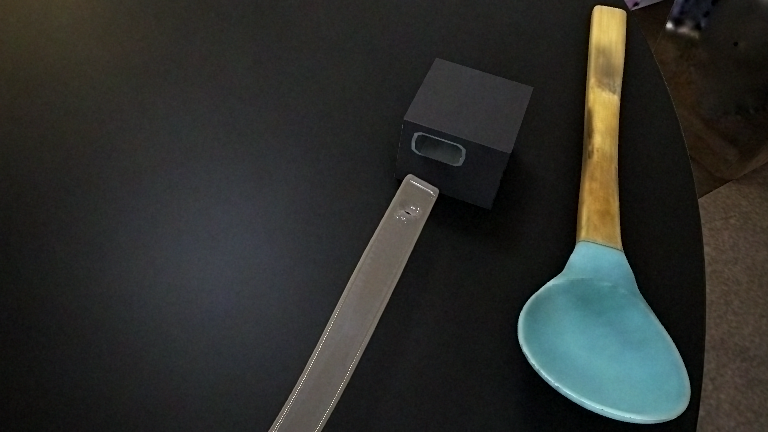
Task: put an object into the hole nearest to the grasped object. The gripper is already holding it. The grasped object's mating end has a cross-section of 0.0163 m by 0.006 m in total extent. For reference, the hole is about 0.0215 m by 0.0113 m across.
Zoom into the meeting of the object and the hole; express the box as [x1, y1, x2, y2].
[360, 80, 540, 260]
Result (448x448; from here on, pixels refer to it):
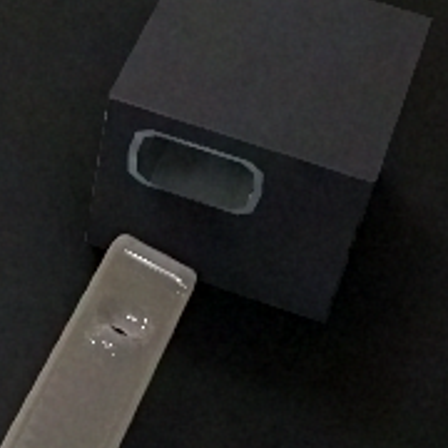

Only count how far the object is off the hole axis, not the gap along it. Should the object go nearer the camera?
Yes

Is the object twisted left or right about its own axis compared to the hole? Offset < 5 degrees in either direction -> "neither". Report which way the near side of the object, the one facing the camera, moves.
Right

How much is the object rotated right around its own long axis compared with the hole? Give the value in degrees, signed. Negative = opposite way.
12.1

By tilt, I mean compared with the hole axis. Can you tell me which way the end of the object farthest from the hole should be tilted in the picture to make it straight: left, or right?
Right

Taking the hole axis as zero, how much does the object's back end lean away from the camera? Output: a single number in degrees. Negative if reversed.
-6.0

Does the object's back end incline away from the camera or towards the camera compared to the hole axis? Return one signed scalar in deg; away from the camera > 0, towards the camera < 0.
-6.0
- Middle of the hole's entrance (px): (194, 172)
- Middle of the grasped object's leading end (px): (156, 258)
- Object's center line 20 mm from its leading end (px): (118, 330)
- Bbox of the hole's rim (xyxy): [136, 136, 253, 208]
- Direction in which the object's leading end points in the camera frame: [0.35, -0.62, 0.70]
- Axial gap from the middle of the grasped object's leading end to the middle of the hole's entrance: 17.2 mm
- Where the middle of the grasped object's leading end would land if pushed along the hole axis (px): (185, 194)
